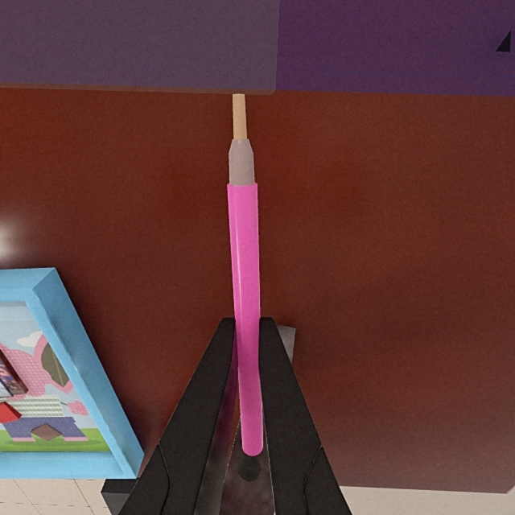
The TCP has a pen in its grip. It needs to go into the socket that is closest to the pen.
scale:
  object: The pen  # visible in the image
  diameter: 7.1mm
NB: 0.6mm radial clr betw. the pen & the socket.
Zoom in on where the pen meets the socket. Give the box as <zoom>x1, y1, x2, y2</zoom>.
<zoom>190, 370, 330, 510</zoom>
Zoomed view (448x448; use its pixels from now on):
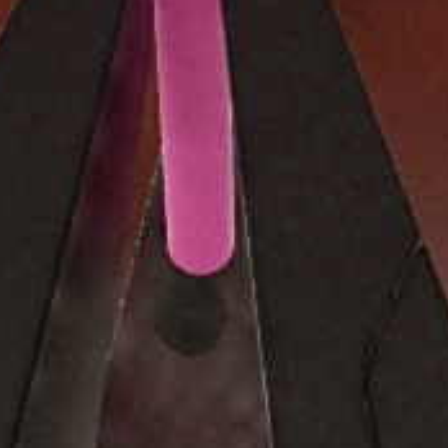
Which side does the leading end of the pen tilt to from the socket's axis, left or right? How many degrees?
11 degrees right
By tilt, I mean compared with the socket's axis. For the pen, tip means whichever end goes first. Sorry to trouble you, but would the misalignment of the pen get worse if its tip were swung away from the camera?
No
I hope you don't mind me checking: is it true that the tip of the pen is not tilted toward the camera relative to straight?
No
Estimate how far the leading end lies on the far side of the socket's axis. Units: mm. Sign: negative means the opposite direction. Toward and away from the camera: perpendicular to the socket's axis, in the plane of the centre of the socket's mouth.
2.6
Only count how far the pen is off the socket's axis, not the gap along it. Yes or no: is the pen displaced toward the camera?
No
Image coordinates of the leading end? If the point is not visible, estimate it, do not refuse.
(201, 242)
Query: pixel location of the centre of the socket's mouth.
(189, 312)
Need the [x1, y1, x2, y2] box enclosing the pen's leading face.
[167, 211, 234, 274]
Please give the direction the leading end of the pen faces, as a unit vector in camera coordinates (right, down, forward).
[0.02, 0.93, 0.37]
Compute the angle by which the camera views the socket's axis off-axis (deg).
25
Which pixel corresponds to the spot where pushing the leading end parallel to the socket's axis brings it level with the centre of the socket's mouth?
(190, 286)
